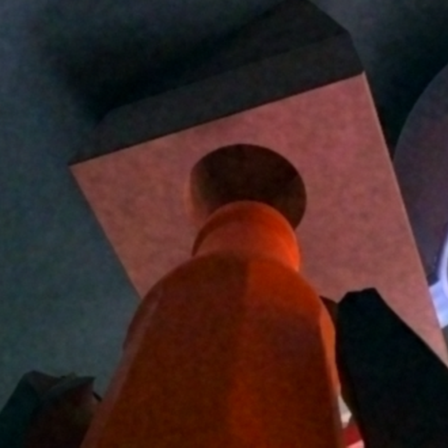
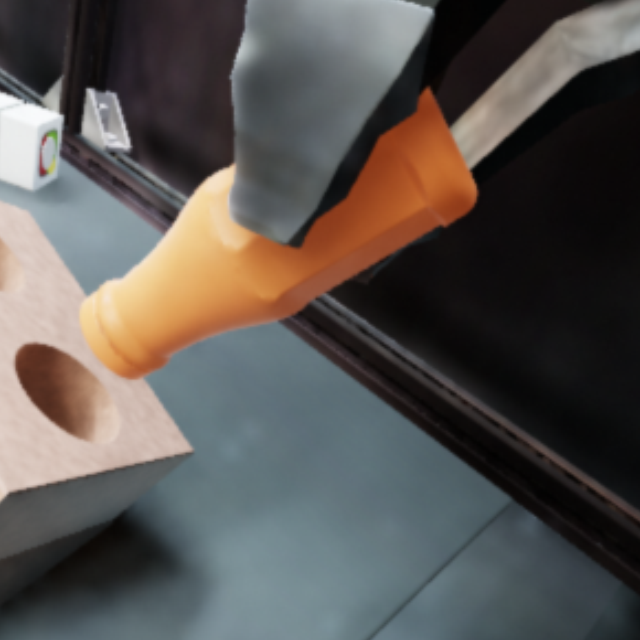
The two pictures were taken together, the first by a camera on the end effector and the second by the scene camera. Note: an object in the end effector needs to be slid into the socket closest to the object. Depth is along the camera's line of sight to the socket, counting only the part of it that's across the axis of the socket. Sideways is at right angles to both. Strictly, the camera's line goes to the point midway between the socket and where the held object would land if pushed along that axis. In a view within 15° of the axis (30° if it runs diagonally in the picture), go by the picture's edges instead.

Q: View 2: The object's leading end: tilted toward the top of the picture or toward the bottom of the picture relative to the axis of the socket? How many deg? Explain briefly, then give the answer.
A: Leading end at (114, 339)
50 mm back along its center line: (311, 210)
If it were straight, that would be at (291, 170)
The difference has a component of 41.9 px toward the bottom of the picture
At about 5.62 px/mm, that's 41.9 / 5.62 = 7.5 mm
Its back end leans asin(7.5 / 50) = 9° that way, so its leading end points toward the top of the picture
=> 9° up

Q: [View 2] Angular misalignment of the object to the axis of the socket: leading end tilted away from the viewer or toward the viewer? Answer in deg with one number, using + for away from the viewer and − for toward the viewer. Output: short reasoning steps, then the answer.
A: If it were straight, the object would be seen about 67° from end-on
It's seen about 57° from end-on
Its back end leans 67 - 57 = 10° toward the viewer, so its leading end points away from the viewer
=> 10

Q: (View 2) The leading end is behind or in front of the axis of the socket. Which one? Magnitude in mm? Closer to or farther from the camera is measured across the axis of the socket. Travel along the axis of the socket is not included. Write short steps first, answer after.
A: View 2: leading end at (114, 339), socket at (70, 392)
View 1: leading end at (247, 246), socket at (244, 199)
Let g be the gap along the axis, d the offset away from view 2's camera, and s the offset downward in view 2
s ≈ -1.8 mm
In view 2 it looks 14.4 mm out along the axis: 0.87 g + 0.49 d = 14.4
In view 1 it looks 1.8 mm across the axis (right is positive): -0.61 d - 0.79 s = 1.8
Solving: g = 16.9 mm, d = -0.6 mm
=> 0.6 mm in front
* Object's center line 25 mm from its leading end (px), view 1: (237, 309)
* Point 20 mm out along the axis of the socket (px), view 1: (236, 252)
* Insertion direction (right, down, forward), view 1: [0.05, -0.40, 0.92]
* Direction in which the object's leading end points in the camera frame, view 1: [0.04, -0.18, 0.98]
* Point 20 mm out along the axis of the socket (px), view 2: (131, 335)
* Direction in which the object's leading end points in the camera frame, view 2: [-0.82, 0.40, 0.42]
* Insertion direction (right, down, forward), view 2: [-0.75, 0.59, 0.31]
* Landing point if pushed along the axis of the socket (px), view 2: (63, 387)
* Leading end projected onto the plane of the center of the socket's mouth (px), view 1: (252, 202)

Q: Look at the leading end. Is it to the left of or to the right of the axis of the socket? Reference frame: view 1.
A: Right

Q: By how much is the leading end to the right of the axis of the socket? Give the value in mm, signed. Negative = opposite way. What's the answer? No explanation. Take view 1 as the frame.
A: 1.8
